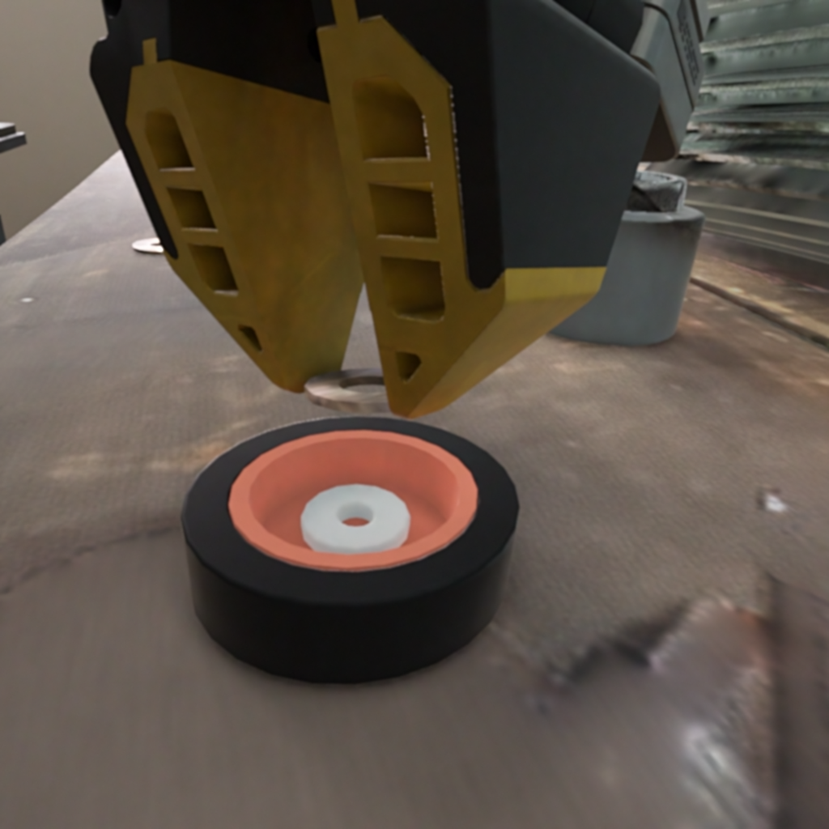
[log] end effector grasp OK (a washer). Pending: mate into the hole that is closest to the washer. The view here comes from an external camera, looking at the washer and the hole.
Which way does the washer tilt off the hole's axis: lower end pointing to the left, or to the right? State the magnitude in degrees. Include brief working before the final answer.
Lower end at (370, 393)
10 mm back along its center line: (370, 345)
If it were straight, that would be at (372, 348)
The difference has a component of 1.5 px to the left
At about 5.06 px/mm, that's 1.5 / 5.06 = 0.3 mm
Its back end leans asin(0.3 / 10) = 2° that way, so its lower end points to the right
Answer: 2° right

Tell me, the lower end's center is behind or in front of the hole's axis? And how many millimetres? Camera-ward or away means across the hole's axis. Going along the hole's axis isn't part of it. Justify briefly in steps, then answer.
Lower end at (370, 393), hole at (356, 487)
Gap along the axis ≈ 21.4 mm
Pushed straight in, it lands at (367, 481)
Its miss has a component of 6.4 px away from the viewer
Scale that way ≈ 2.59 px/mm
Offset = 6.4 / 2.59 = 2.5 mm
Answer: 2.5 mm behind

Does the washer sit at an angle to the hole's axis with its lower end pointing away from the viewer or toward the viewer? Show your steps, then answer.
If it were straight, the washer would be seen about 64° from end-on
It's seen about 74° from end-on
Its back end leans 74 - 64 = 10° away from the viewer, so its lower end points toward the viewer
Answer: toward

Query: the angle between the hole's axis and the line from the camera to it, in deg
56

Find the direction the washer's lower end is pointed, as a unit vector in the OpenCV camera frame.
[-0.02, 0.95, 0.31]
